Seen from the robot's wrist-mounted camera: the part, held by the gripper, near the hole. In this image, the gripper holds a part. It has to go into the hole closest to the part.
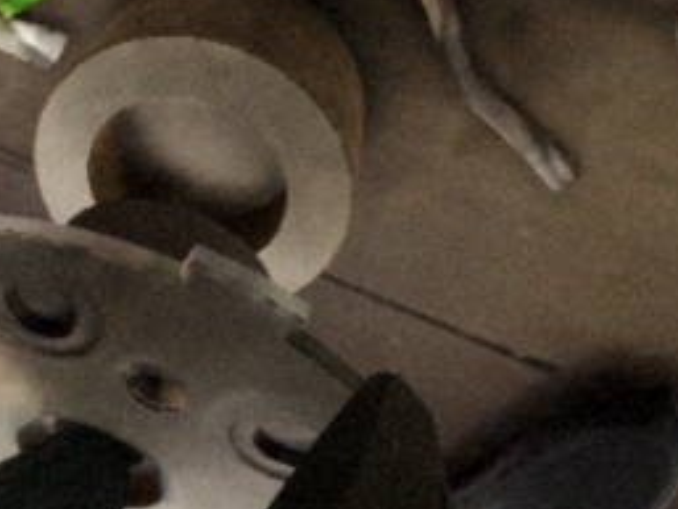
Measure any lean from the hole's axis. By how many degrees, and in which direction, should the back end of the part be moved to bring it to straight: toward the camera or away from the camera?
7°, toward the camera
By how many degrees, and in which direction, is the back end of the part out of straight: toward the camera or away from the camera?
7°, away from the camera
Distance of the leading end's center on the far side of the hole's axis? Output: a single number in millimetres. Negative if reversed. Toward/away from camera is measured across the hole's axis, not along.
-3.2
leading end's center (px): (161, 283)
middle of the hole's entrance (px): (183, 189)
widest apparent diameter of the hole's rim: 206 px
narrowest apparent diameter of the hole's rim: 166 px
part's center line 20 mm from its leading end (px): (131, 359)
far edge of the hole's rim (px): (153, 259)
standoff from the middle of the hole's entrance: 38.1 mm
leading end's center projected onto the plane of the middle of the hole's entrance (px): (201, 186)
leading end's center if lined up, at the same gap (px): (140, 285)
